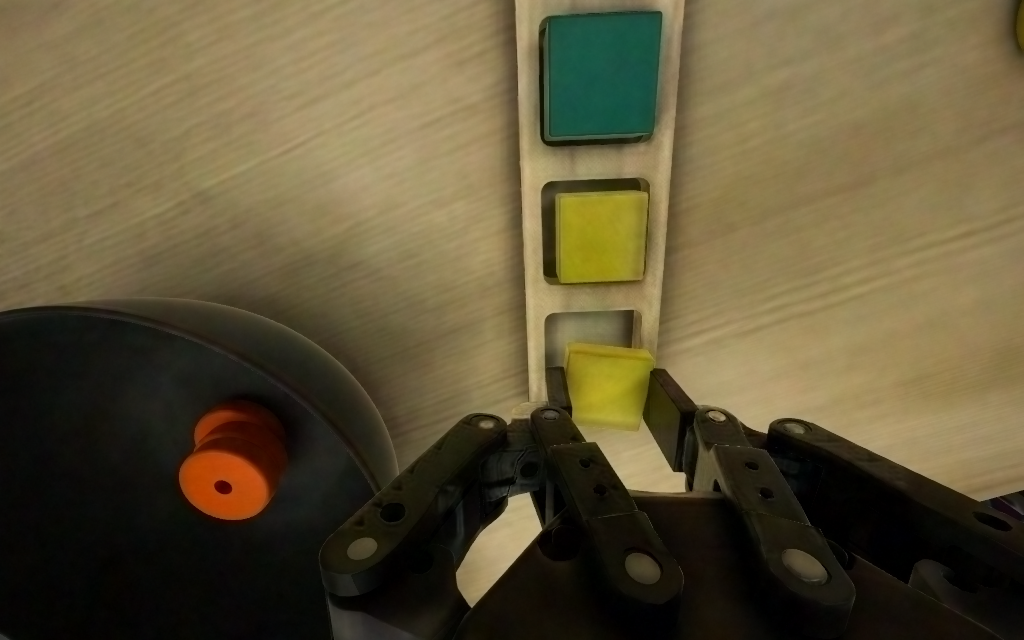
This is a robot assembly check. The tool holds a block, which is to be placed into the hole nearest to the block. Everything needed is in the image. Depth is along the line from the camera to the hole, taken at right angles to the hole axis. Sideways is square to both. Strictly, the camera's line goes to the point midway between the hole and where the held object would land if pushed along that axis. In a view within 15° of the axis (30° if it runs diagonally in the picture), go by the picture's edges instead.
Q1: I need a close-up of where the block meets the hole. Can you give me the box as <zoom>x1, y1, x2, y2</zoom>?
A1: <zoom>480, 230, 710, 460</zoom>
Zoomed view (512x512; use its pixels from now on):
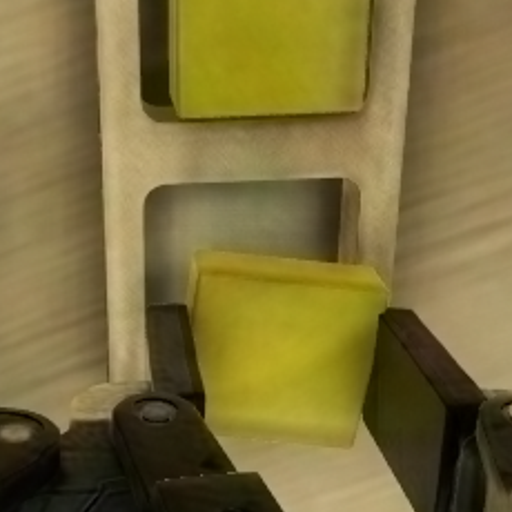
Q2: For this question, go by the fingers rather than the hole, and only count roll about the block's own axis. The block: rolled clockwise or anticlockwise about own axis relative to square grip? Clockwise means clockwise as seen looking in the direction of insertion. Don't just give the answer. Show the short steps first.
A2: Across its leading end, its midline runs from (180, 326) to (356, 344)
Square in the fingers, that would run from (180, 333) to (358, 336)
So it's rolled about 6° clockwise
So: clockwise
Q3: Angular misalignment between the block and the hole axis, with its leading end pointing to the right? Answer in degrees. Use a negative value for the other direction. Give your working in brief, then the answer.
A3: Leading end at (268, 335)
10 mm back along its center line: (278, 362)
If it were straight, that would be at (279, 362)
The difference has a component of 1.6 px to the left
At about 5.81 px/mm, that's 1.6 / 5.81 = 0.3 mm
Its back end leans asin(0.3 / 10) = 2° that way, so its leading end points to the right
So: 2
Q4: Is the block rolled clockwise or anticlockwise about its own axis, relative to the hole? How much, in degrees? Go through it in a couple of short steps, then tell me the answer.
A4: Across its leading end, its midline runs from (180, 326) to (356, 344)
Matched to the hole, that would run from (179, 337) to (358, 332)
So it's rolled about 8° clockwise
So: 8° clockwise
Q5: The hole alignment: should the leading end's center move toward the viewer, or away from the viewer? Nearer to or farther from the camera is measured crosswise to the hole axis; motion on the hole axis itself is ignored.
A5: toward
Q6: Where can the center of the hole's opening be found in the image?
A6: (249, 279)
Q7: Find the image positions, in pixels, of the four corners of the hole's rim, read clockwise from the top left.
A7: (142, 185), (361, 176), (349, 368), (145, 375)
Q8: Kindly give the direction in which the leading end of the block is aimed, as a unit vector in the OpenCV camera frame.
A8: [0.03, -0.35, 0.94]
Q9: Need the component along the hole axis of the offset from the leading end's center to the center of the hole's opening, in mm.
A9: 7.0
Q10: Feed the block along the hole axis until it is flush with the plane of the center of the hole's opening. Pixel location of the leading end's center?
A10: (261, 317)
